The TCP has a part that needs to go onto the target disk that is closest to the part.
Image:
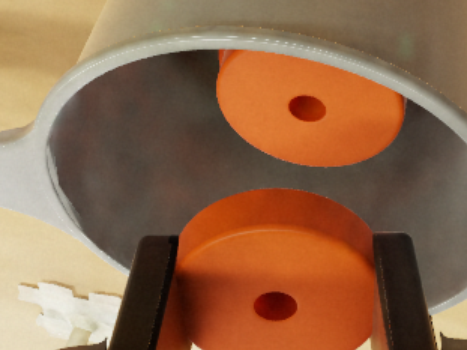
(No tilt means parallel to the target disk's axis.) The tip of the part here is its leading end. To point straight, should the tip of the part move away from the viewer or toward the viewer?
toward
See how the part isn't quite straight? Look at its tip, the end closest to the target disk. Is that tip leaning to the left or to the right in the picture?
Left
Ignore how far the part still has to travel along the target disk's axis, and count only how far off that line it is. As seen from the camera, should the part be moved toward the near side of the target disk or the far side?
near
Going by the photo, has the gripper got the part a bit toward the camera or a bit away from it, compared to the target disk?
A bit away from the camera, 3 mm.
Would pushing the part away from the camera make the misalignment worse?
Yes
